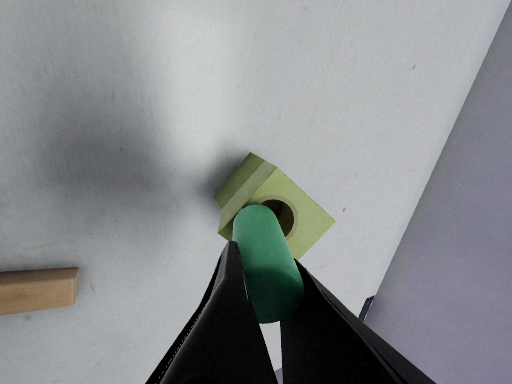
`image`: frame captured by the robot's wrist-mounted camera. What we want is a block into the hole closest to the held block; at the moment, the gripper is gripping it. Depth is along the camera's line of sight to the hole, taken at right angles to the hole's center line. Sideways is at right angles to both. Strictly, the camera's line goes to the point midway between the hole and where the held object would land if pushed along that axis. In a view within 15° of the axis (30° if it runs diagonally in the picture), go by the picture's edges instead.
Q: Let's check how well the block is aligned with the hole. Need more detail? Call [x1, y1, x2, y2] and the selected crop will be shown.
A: [140, 170, 310, 340]
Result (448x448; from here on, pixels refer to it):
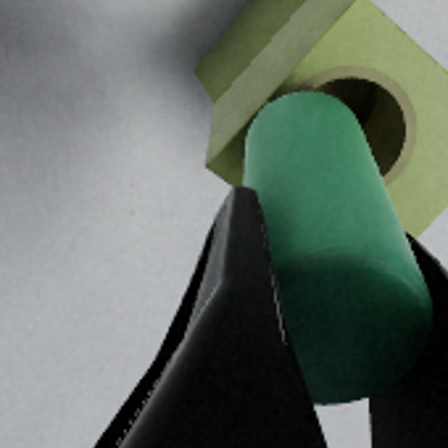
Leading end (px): (304, 143)
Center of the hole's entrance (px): (346, 136)
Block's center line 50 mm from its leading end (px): (327, 280)
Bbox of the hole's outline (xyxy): [286, 77, 405, 191]
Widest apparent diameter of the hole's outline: 123 px
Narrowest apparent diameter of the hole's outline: 111 px
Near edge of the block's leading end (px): (283, 93)
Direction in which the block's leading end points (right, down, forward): [-0.08, -0.32, 0.94]
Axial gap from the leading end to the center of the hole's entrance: 5 mm
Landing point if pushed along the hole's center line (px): (302, 136)

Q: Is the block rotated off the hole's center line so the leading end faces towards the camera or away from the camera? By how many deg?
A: Towards, 3.9°

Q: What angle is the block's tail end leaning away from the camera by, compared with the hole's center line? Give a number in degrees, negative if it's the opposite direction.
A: 3.9

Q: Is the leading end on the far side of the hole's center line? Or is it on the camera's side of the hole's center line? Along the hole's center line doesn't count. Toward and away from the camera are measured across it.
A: Camera's side

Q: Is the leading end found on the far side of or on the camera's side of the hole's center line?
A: Camera's side

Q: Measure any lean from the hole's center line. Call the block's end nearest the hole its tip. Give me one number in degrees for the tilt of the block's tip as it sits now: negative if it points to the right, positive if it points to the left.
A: -3.2°

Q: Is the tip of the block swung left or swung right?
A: It's swung right.
